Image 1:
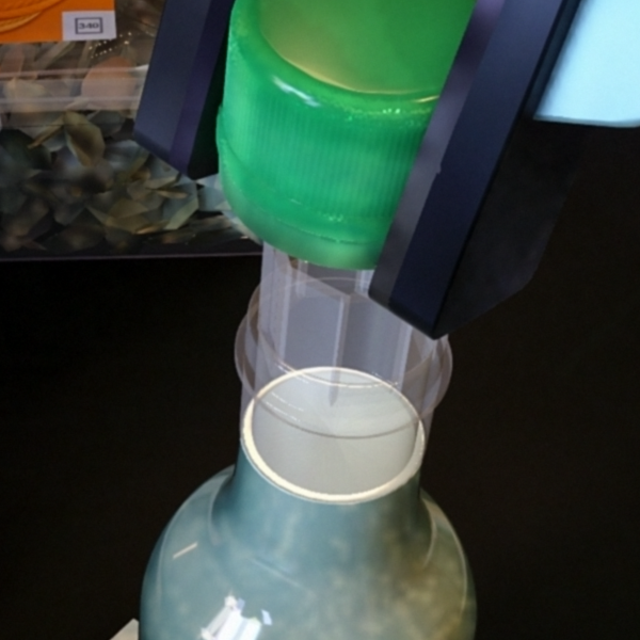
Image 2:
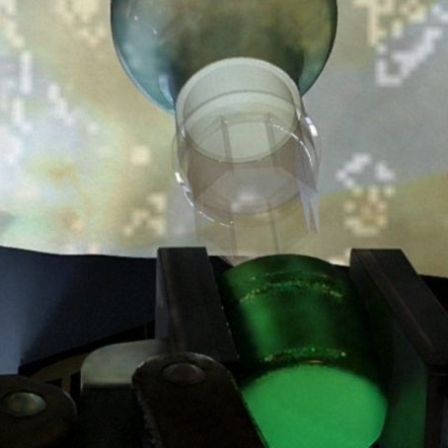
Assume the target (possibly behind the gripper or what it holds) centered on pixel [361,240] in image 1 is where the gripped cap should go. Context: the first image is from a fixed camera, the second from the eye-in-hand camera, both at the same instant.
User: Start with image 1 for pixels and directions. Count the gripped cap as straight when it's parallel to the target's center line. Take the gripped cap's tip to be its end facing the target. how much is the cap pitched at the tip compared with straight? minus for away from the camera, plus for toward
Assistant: -5°

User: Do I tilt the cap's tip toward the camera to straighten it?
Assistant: Yes.

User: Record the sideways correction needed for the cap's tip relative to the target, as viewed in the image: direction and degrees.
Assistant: Right, 2°

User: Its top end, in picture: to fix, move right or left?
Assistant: left

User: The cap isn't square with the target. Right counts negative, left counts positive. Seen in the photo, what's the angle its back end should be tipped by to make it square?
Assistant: 2°

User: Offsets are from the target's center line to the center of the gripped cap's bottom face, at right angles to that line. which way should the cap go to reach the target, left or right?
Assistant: right

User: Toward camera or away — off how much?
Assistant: 7.3 mm toward the camera.
